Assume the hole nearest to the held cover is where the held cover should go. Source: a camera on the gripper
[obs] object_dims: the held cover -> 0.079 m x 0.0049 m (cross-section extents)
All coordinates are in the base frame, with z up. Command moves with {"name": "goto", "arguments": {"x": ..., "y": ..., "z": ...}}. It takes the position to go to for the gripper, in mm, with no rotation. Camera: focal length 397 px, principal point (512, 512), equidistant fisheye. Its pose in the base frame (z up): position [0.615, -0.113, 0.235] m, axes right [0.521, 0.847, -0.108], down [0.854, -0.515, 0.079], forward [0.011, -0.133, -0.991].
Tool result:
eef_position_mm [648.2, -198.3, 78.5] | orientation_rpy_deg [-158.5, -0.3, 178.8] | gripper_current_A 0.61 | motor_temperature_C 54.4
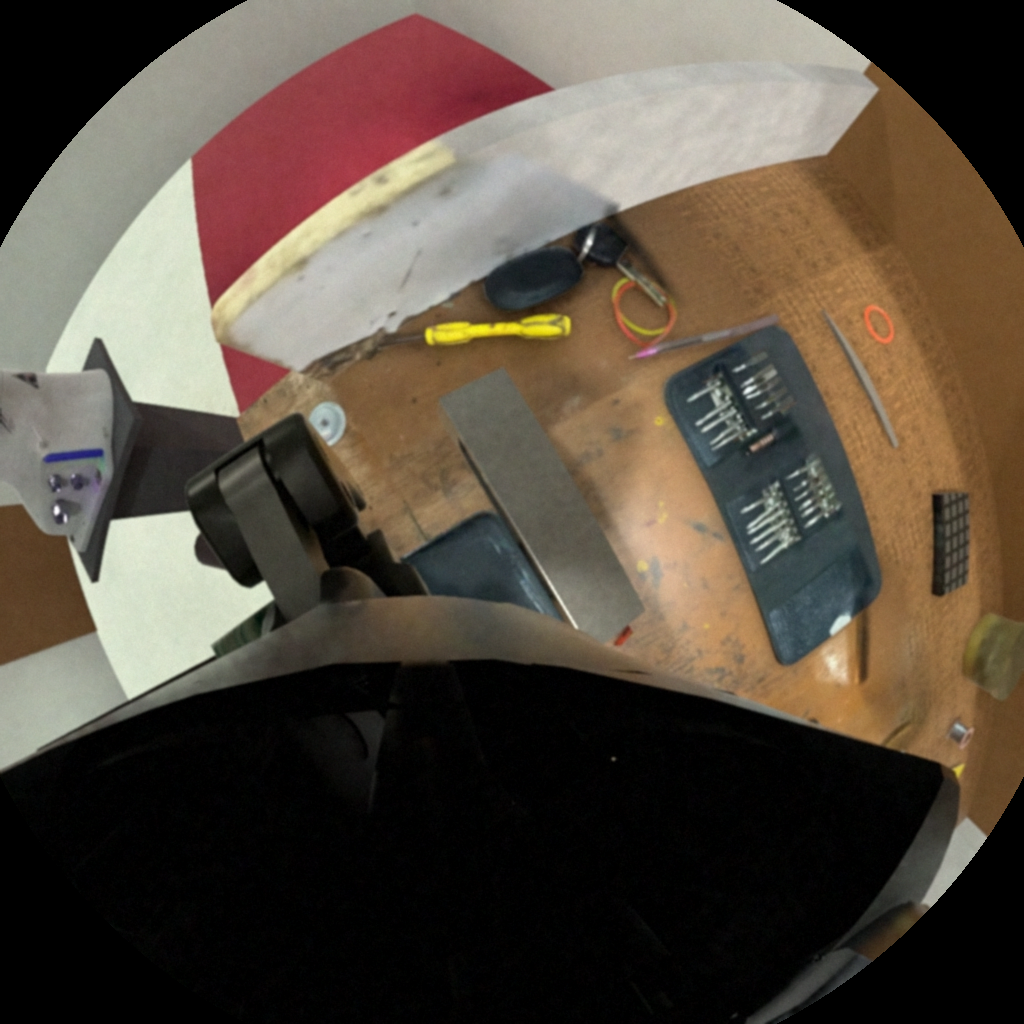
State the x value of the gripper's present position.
648.2
